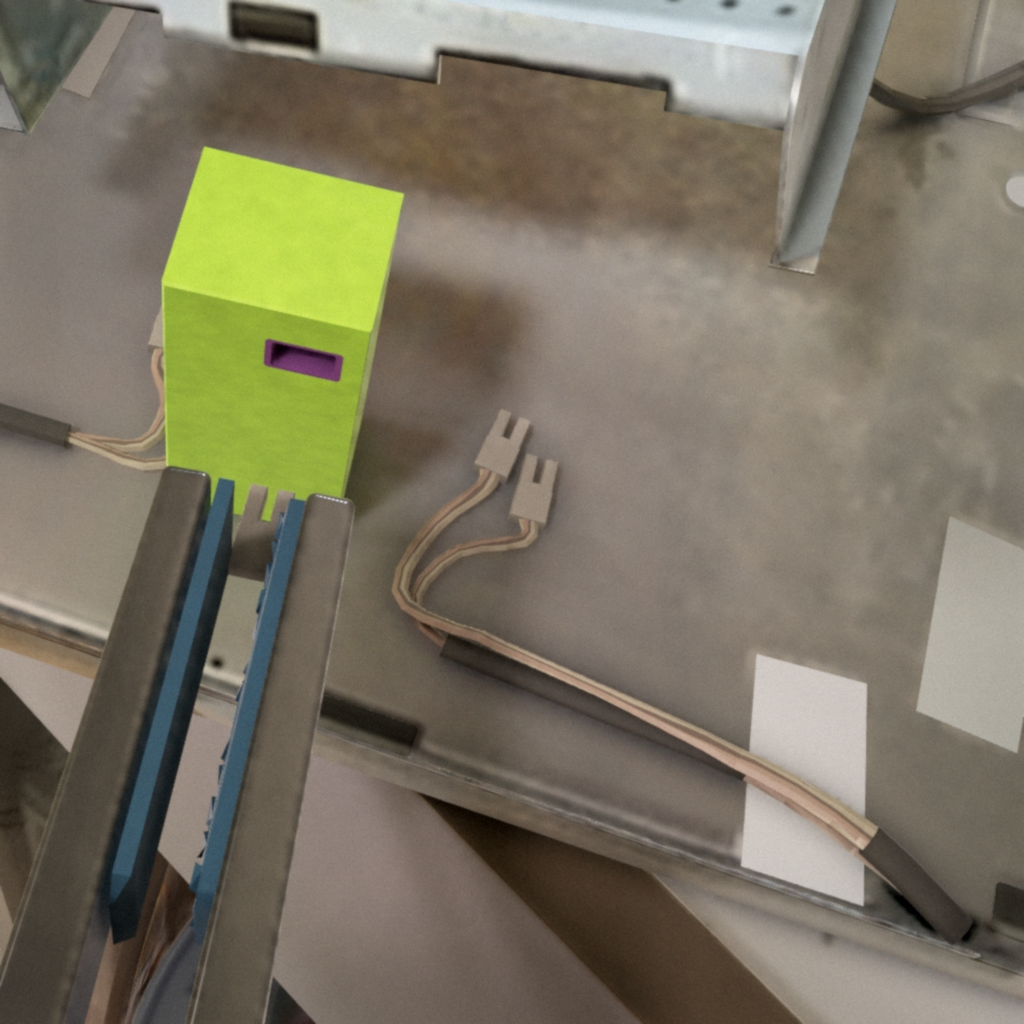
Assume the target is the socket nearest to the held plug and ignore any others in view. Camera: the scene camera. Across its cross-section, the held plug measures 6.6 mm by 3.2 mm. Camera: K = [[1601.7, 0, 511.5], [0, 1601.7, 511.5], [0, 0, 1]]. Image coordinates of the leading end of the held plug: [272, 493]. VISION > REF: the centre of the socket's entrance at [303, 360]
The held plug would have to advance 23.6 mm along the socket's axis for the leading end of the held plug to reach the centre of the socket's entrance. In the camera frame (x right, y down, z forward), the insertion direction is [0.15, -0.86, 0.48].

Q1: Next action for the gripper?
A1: Tilt the held plug's rear end 3° farther from the camera, pivoting on its leading end. Move the held plug 2 mm farther from the camera. Then slide it straight in.
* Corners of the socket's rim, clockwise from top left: [271, 341], [336, 356], [333, 379], [270, 364]
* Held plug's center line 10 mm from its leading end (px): [256, 555]
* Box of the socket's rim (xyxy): [270, 341, 336, 379]
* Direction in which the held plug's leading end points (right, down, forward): [0.15, -0.84, 0.52]
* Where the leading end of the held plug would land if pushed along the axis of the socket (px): [308, 353]
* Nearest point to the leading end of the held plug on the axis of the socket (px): [267, 499]
